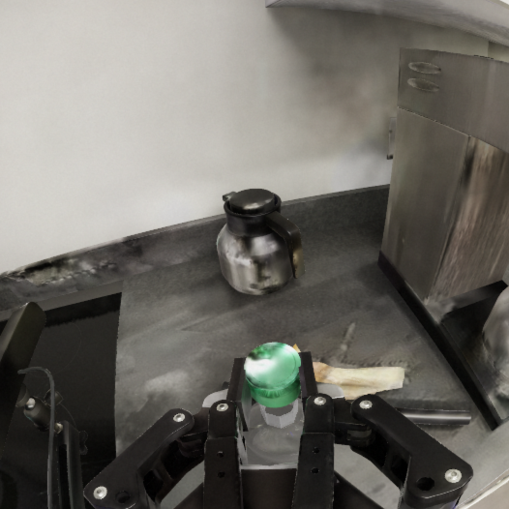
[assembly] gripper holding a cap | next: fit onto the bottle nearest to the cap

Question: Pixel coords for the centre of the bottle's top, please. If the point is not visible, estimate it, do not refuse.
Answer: [278, 401]
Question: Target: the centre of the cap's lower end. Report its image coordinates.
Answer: [276, 384]
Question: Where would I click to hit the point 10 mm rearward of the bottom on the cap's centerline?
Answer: [273, 374]
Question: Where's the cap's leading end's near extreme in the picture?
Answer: [278, 407]
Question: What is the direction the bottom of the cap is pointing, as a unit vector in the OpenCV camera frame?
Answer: [0.11, 0.79, 0.60]
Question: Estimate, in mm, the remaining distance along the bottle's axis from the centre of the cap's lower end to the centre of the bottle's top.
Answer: 32.8 mm
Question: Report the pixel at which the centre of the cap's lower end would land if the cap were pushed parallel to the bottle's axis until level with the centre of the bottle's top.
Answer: [278, 409]
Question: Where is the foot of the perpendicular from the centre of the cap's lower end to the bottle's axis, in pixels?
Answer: [275, 375]
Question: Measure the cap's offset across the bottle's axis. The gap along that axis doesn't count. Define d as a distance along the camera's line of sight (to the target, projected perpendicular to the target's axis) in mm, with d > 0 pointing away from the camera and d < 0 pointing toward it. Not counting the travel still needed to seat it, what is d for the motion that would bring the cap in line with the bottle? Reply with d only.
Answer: 6.0
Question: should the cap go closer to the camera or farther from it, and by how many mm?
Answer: farther from the camera, 6.0 mm
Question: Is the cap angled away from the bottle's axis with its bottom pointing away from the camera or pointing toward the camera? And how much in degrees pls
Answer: toward, 1 degree
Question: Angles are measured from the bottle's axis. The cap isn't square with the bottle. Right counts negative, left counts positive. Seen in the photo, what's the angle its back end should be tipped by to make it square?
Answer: -3°
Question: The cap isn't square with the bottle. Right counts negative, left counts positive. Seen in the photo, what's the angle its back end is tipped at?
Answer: 3°
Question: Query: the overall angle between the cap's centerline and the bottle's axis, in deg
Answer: 3 degrees
